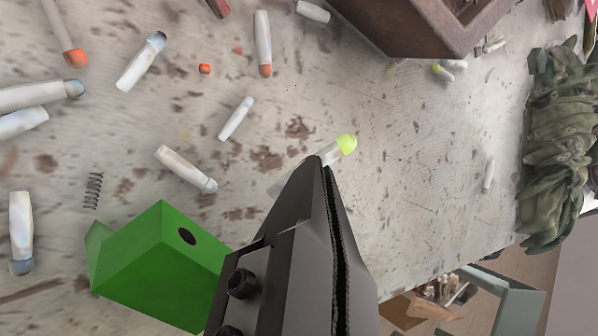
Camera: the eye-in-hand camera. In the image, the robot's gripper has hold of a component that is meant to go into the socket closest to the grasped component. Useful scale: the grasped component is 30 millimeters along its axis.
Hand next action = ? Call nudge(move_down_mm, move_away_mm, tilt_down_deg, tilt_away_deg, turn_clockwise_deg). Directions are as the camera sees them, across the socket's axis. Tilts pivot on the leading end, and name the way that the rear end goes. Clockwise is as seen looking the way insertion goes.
nudge(-4.4, -2.6, -1, 1, 0)
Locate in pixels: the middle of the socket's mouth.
[187, 236]
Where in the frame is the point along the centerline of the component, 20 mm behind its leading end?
[326, 157]
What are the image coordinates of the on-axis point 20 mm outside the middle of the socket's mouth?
[241, 197]
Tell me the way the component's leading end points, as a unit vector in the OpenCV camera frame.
[-0.82, 0.57, 0.10]
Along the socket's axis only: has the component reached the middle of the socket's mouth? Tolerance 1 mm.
No
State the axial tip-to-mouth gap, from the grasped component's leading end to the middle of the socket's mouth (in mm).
27 mm
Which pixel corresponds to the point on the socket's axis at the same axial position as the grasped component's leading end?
[259, 184]
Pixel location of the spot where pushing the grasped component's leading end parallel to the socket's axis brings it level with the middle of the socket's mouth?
[199, 245]
